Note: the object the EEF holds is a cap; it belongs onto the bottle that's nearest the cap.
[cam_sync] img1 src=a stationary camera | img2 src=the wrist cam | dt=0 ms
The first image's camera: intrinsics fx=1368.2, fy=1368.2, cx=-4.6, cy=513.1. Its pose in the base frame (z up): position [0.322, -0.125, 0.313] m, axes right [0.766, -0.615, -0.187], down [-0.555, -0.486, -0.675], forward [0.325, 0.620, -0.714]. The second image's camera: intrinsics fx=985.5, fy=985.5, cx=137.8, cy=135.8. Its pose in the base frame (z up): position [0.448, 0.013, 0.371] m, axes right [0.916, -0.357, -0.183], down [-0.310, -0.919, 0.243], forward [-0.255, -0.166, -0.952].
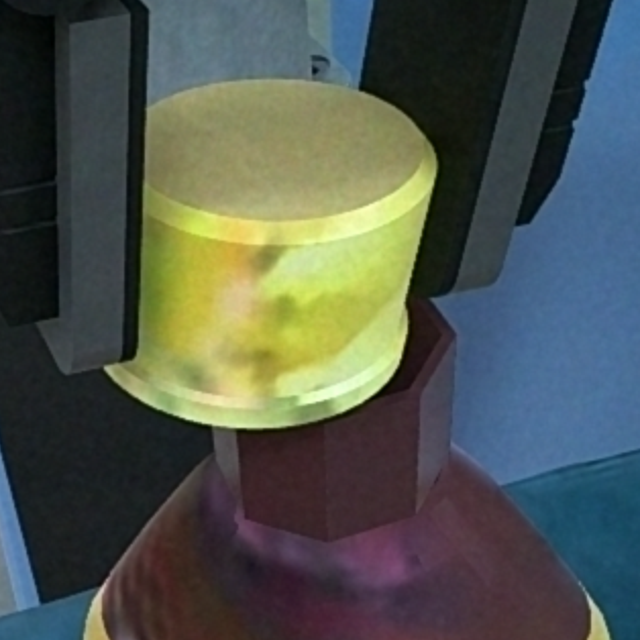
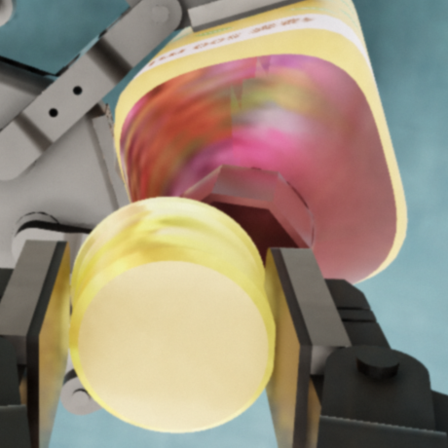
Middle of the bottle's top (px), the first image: [325, 337]
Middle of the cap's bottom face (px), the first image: [244, 333]
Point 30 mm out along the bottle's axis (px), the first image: [321, 101]
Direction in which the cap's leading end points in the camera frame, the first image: [0.03, 0.72, 0.70]
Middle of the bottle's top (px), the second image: [232, 266]
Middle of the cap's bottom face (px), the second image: [168, 286]
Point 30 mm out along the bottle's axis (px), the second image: [214, 342]
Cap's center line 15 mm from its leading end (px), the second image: [169, 324]
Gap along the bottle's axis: 6.4 mm
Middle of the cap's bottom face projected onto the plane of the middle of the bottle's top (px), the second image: [174, 272]
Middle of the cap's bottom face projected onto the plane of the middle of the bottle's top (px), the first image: [248, 377]

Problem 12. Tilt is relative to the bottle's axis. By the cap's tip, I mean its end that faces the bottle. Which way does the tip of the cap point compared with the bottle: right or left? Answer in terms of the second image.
Left

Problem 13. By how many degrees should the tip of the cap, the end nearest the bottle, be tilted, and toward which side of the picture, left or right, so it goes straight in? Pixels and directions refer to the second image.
9° to the right

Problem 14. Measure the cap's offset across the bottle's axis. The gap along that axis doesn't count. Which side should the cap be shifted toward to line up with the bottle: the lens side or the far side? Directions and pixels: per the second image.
the lens side

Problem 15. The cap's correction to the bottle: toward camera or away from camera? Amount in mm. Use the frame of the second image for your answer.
Toward camera, 4.6 mm.

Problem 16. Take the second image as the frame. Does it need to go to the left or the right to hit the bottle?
right

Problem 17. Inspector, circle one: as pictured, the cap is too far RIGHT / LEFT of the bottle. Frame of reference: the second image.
Left
